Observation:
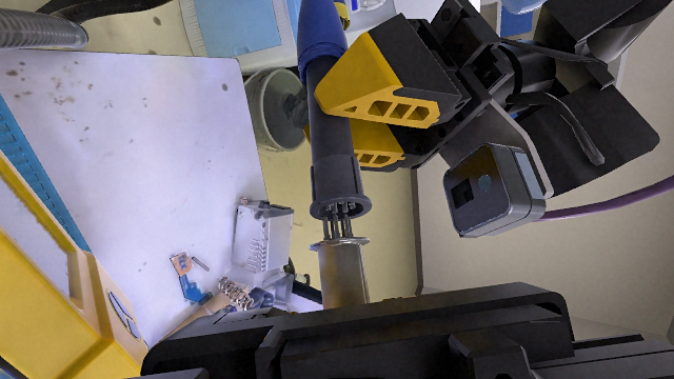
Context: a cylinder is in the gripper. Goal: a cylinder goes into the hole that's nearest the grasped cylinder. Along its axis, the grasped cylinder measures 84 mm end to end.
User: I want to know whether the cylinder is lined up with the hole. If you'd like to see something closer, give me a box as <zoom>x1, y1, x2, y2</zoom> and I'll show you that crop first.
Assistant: <zoom>250, 140, 430, 320</zoom>
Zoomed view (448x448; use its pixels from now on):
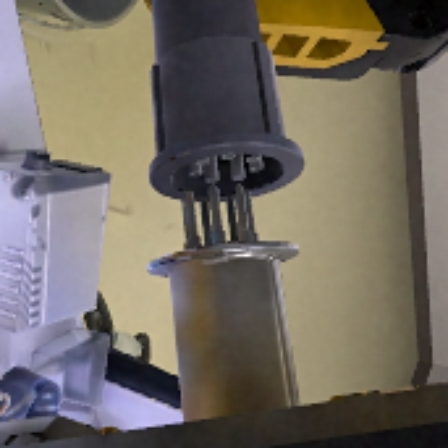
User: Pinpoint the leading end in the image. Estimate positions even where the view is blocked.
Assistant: x=214, y=192
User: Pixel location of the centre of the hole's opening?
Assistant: x=227, y=176
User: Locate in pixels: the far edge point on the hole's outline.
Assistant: x=229, y=194
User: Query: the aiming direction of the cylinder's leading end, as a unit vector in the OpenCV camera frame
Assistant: [-0.12, -0.94, 0.33]
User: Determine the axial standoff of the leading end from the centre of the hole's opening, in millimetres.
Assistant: 1.7
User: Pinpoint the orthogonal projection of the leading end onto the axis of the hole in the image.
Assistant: x=228, y=184
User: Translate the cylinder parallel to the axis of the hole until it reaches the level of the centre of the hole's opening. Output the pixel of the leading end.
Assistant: x=214, y=184
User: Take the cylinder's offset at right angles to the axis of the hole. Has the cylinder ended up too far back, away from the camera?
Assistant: Yes
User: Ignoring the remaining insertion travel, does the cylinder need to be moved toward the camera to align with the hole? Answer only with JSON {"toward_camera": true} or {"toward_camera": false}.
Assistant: {"toward_camera": true}
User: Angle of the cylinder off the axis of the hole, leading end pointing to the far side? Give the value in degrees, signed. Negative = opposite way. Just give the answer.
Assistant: -6.1
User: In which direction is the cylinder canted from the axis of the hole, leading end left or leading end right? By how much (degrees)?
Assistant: 1.2 degrees left
